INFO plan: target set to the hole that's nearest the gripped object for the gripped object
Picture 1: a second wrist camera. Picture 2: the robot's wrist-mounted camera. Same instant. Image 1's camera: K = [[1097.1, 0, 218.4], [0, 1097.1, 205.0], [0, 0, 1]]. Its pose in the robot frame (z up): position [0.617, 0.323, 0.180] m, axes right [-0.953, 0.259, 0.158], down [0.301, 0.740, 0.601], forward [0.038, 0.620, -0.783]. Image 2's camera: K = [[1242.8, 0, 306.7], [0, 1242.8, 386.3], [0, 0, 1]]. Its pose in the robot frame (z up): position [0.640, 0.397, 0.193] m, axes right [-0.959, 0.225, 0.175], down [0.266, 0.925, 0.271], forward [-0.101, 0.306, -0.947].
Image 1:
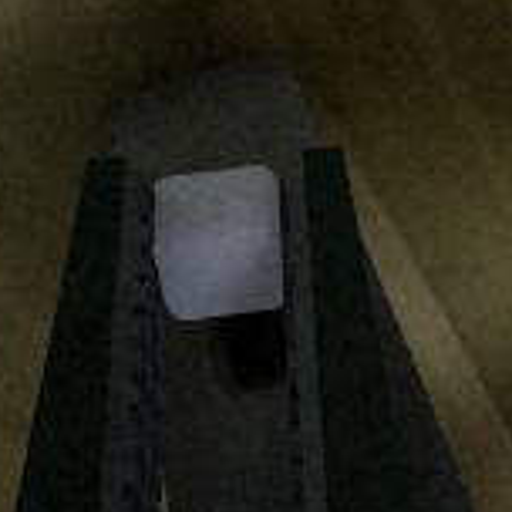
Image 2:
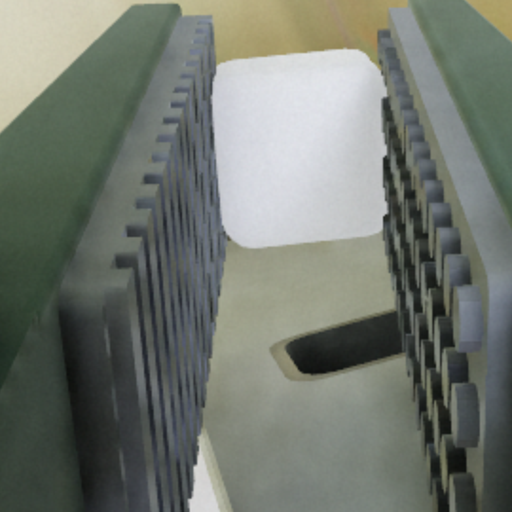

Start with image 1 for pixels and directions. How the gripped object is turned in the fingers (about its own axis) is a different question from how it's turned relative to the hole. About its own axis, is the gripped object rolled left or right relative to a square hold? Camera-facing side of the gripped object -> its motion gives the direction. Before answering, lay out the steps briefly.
Across its leading end, its midline runs from [168, 293] to [287, 276]
Square in the fingers, that would run from [168, 289] to [288, 280]
So it's rolled about 6° right
So: Right

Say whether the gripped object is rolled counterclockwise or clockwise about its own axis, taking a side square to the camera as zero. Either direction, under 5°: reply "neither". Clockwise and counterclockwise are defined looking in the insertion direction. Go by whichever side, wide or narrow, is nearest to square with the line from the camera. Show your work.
Across its leading end, its midline runs from [168, 293] to [287, 276]
Square to the camera, that would run from [168, 295] to [287, 274]
So it's rolled about 2° clockwise
So: neither

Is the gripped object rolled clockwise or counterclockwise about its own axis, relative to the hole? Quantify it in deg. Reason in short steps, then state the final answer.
Across its leading end, its midline runs from [168, 293] to [287, 276]
Matched to the hole, that would run from [169, 297] to [286, 271]
So it's rolled about 5° clockwise
So: 5° clockwise

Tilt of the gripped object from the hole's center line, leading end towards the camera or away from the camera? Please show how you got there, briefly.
Leading end at [228, 284]
10 mm back along its center line: [219, 233]
If it were straight, that would be at [208, 229]
The difference has a component of 6.6 px towards the camera
At about 5.1 px/mm, that's 6.6 / 5.1 = 1.3 mm
Its tail end leans asin(1.3 / 10) = 7° that way, so its leading end points away from the camera
So: Away

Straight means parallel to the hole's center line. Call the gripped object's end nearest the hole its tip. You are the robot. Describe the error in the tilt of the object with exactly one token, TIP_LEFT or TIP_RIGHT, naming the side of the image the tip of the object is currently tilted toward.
TIP_LEFT

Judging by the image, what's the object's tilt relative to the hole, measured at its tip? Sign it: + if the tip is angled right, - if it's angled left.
-7°
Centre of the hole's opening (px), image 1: [284, 333]
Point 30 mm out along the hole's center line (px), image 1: [229, 168]
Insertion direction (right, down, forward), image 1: [0.26, 0.74, 0.62]
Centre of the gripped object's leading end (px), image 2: [306, 230]
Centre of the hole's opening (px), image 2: [379, 336]
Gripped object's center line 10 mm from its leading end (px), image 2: [298, 127]
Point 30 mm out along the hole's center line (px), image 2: [313, 37]
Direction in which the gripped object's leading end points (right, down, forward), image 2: [0.08, 0.91, 0.41]
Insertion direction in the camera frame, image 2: [0.22, 0.93, 0.31]
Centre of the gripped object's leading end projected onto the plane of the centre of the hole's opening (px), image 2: [334, 351]
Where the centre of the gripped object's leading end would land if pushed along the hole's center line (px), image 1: [251, 348]
